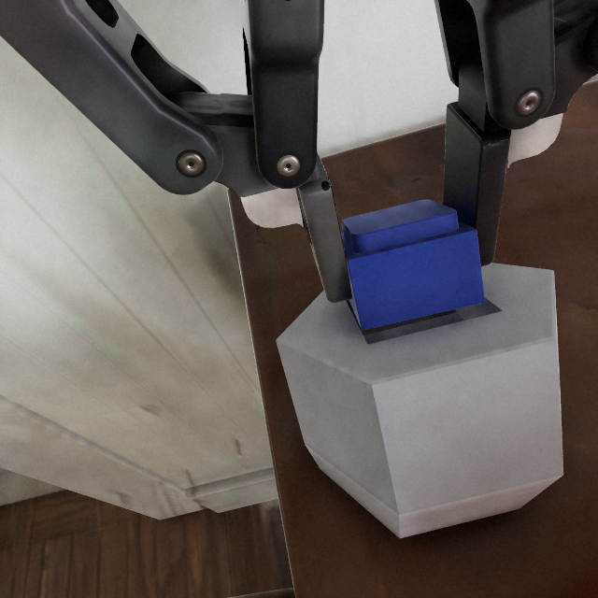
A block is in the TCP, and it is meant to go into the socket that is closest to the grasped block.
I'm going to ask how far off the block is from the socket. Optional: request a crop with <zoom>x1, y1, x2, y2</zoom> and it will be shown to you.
<zoom>278, 140, 598, 460</zoom>
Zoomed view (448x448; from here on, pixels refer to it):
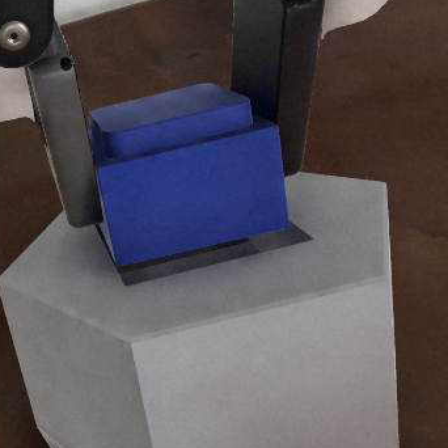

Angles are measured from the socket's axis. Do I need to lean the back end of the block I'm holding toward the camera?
Yes.

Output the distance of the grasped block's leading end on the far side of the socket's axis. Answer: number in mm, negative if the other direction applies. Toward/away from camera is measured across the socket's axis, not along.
1

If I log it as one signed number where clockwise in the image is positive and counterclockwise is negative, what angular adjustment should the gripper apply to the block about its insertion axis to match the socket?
-2°

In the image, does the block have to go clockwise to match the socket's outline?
No.

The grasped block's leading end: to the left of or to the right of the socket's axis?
left

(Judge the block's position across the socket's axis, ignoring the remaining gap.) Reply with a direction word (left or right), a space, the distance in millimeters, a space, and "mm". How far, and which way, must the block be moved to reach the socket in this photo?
right 1 mm

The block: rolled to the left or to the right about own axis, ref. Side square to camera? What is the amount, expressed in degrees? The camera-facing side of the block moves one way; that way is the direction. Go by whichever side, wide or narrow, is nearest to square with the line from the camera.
right, 11°
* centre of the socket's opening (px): (190, 229)
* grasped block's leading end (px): (181, 220)
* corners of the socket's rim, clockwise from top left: (92, 221), (241, 184), (314, 239), (124, 286)
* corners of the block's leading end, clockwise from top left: (94, 214), (233, 182), (290, 227), (116, 267)
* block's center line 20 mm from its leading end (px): (164, 124)
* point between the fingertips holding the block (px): (170, 172)
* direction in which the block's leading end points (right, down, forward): [0.23, 0.92, 0.31]
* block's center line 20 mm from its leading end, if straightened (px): (165, 124)
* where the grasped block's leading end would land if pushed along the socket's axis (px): (182, 229)
